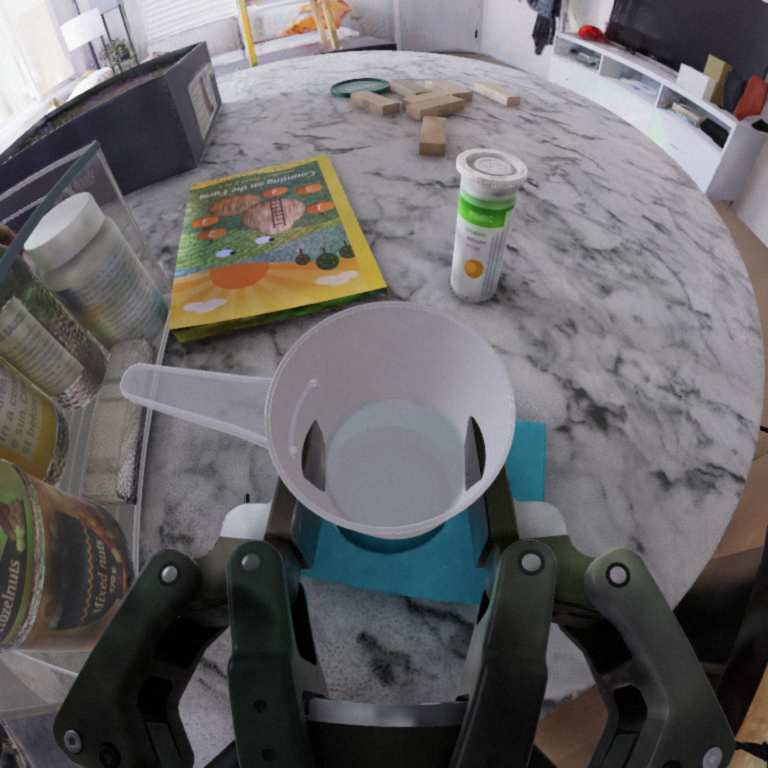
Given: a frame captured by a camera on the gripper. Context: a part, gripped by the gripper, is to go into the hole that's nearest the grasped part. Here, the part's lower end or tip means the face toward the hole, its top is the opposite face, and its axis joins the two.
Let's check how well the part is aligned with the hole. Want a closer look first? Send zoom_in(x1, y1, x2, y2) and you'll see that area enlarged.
zoom_in(290, 310, 610, 630)
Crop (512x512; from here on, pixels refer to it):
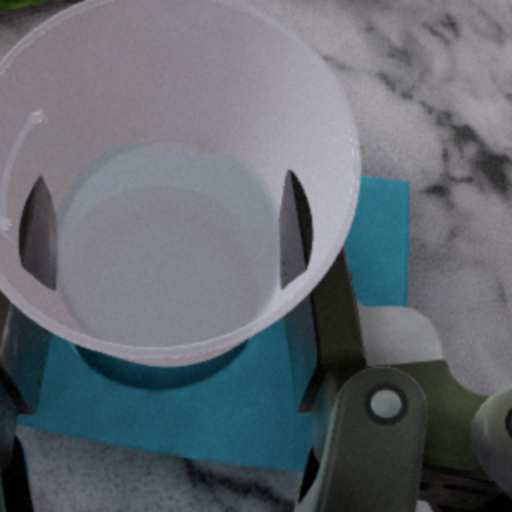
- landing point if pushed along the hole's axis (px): (170, 285)
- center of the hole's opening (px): (158, 283)
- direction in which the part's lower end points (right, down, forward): [0.06, 0.42, 0.90]

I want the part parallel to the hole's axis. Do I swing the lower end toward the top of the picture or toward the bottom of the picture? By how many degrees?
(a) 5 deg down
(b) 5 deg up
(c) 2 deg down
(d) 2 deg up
a

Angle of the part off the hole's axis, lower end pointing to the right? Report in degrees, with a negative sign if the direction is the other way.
1

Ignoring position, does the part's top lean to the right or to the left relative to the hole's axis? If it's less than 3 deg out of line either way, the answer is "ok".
ok

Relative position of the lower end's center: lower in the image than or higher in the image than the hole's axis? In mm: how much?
lower, 0.6 mm

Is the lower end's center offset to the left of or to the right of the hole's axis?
right

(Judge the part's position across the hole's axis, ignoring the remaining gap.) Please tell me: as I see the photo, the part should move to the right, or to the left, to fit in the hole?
To the left
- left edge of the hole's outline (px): (51, 283)
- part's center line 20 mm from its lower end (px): (165, 217)
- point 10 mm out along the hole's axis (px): (157, 271)
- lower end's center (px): (168, 246)
